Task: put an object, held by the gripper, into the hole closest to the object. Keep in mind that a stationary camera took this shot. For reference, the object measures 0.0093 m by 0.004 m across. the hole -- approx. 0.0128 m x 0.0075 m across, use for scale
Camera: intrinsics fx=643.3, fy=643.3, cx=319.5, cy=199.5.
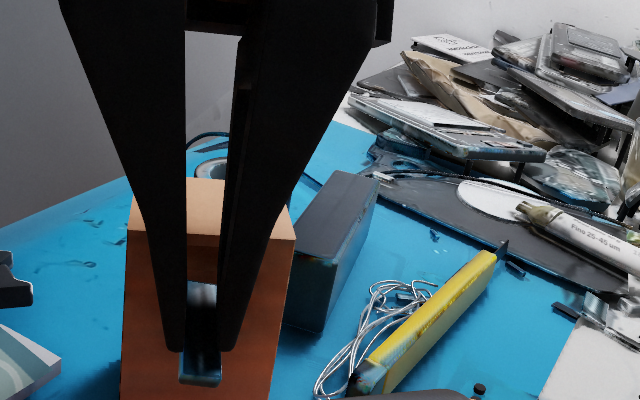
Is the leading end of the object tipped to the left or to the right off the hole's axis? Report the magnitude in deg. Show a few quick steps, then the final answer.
Leading end at (200, 285)
20 mm back along its center line: (200, 349)
If it were straight, that would be at (201, 334)
The difference has a component of 2.3 px to the left
At about 4.49 px/mm, that's 2.3 / 4.49 = 0.5 mm
Its back end leans asin(0.5 / 20) = 1° that way, so its leading end points to the right
Answer: 1° right

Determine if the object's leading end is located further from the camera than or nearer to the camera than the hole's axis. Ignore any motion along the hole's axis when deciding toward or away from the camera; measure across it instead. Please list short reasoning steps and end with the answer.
Leading end at (200, 285), hole at (206, 258)
Gap along the axis ≈ 10.3 mm
Pushed straight in, it lands at (200, 264)
Its miss has a component of 5.5 px further from the camera
Scale that way ≈ 3.22 px/mm
Offset = 5.5 / 3.22 = 1.7 mm
Answer: Further

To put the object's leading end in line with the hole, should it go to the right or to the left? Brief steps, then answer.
Leading end at (200, 285), hole at (206, 258)
Gap along the axis ≈ 10.3 mm
Pushed straight in, it lands at (200, 264)
Its miss has a component of 6.8 px to the left
Scale that way ≈ 3.82 px/mm
Offset = 6.8 / 3.82 = 1.8 mm
Answer: Right

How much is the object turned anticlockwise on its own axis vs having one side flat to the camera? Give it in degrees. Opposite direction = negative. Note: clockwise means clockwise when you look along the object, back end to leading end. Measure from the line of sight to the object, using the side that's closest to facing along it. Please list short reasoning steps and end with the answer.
Across its leading end, its midline runs from (182, 282) to (218, 288)
Square to the camera, that would run from (181, 286) to (219, 285)
So it's rolled about 16° clockwise
Answer: -16

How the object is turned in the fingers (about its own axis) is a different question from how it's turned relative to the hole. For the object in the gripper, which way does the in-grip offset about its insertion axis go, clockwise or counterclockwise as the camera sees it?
clockwise

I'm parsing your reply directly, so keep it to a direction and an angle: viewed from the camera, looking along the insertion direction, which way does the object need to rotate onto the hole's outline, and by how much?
counterclockwise 11°

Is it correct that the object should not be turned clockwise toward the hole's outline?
Yes

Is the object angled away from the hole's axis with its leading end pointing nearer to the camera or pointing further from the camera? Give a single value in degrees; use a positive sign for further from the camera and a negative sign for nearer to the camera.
-13

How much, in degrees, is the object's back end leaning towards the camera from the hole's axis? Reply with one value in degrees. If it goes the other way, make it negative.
-13

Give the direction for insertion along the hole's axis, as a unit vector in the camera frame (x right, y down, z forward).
[-0.18, -0.44, 0.88]

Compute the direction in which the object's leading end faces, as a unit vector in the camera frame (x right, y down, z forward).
[-0.14, -0.62, 0.77]
